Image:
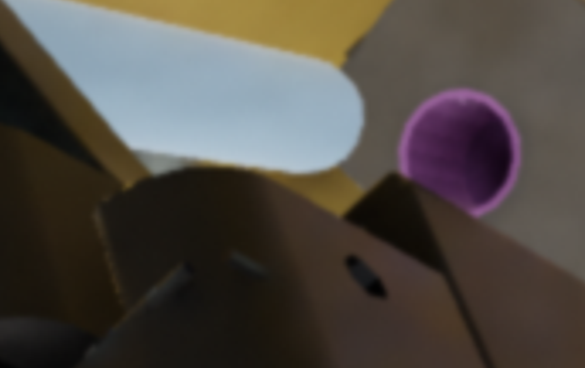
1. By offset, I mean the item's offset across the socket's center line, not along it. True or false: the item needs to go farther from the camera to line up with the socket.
False
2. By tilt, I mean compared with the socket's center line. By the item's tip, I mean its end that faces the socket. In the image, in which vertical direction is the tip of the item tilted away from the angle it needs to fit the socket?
Up
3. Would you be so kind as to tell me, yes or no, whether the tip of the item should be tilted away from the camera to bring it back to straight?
Yes
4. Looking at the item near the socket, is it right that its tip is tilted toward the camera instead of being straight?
Yes
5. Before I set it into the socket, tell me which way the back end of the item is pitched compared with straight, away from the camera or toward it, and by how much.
Away from the camera by 3°
